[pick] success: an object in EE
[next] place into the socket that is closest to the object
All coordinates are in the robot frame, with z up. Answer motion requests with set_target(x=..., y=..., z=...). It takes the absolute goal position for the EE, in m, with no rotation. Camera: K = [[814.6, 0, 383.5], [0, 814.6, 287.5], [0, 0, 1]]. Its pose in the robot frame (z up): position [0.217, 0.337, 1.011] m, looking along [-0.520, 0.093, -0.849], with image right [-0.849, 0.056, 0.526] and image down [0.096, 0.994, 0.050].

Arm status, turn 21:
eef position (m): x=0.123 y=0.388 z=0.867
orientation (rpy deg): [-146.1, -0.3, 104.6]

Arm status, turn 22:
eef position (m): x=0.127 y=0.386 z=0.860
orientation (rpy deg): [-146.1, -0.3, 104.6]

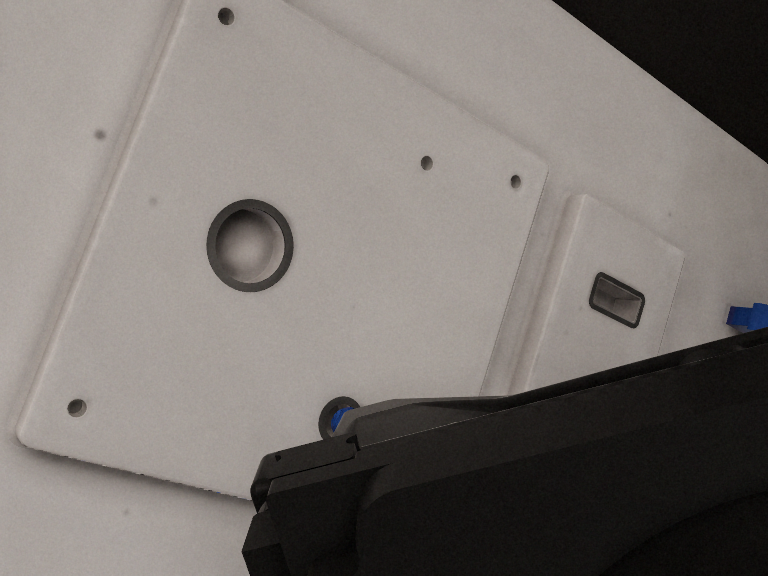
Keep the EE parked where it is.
set_target(x=0.127, y=0.386, z=0.860)
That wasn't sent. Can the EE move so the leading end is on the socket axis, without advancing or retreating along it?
set_target(x=0.127, y=0.386, z=0.860)
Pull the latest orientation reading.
[-146.1, -0.3, 104.6]
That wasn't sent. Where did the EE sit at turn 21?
x=0.123 y=0.388 z=0.867
